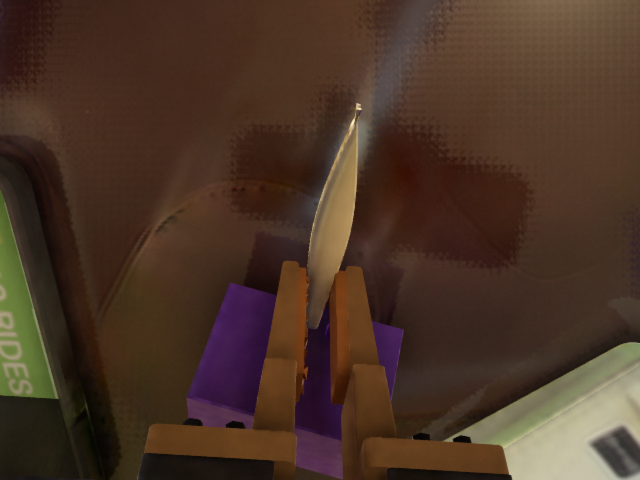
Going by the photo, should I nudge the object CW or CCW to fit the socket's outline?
Nudge it 9° CW.
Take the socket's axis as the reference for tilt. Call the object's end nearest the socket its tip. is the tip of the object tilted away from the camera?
no
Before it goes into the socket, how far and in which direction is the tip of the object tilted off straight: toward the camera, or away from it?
18° toward the camera
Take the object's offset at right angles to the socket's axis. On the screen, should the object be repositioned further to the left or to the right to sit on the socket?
It should be repositioned further to the right.
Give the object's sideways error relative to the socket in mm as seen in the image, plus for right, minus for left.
-9.5 mm
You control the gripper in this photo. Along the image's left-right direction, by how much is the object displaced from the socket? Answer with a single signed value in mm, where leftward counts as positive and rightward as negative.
+9.5 mm
